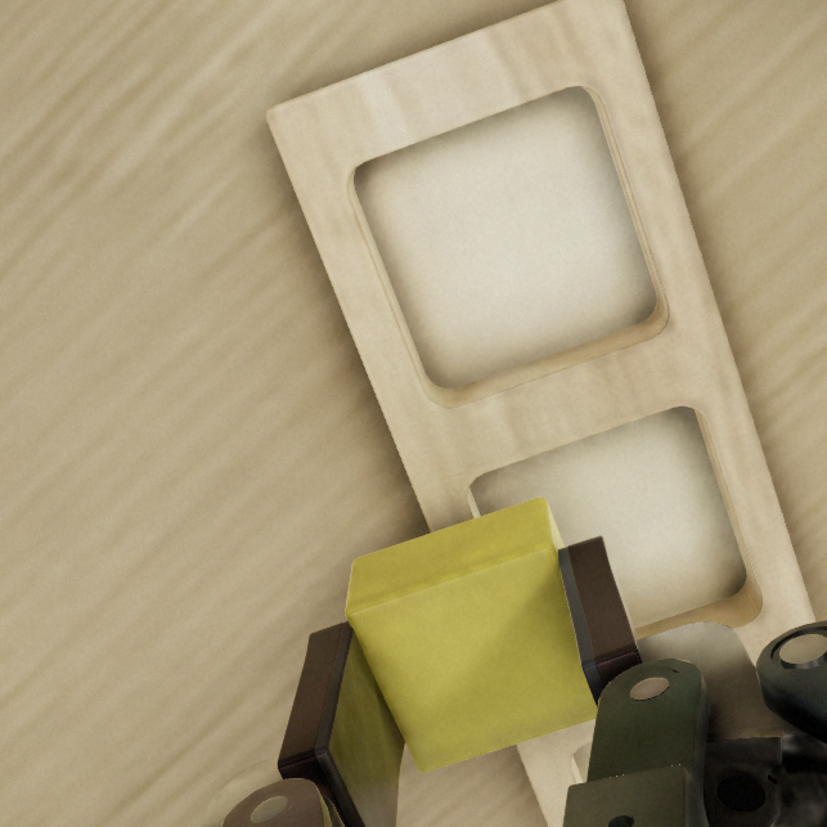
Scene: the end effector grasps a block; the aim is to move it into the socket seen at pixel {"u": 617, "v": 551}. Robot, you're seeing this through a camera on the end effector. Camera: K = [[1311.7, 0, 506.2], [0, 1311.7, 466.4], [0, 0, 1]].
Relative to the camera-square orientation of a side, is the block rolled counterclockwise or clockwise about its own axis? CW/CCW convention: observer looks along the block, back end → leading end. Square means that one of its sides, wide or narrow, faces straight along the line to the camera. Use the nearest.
counterclockwise
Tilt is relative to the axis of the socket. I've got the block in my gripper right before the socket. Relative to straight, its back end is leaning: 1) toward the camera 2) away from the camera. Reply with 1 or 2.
2
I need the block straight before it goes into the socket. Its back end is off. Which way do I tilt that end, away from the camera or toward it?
Toward the camera.
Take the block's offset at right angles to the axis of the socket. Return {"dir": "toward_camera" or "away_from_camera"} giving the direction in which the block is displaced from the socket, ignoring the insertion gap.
{"dir": "away_from_camera"}
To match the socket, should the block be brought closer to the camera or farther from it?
Closer
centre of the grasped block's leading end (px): (481, 607)
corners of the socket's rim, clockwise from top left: (459, 482), (699, 398), (768, 617), (540, 693)
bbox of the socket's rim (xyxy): [459, 398, 768, 693]
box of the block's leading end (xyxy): [350, 492, 606, 714]
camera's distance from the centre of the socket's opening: 21.1 cm
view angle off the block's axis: 30°
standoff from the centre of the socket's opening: 4.9 mm
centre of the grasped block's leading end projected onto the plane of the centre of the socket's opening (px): (480, 595)
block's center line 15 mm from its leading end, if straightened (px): (482, 648)
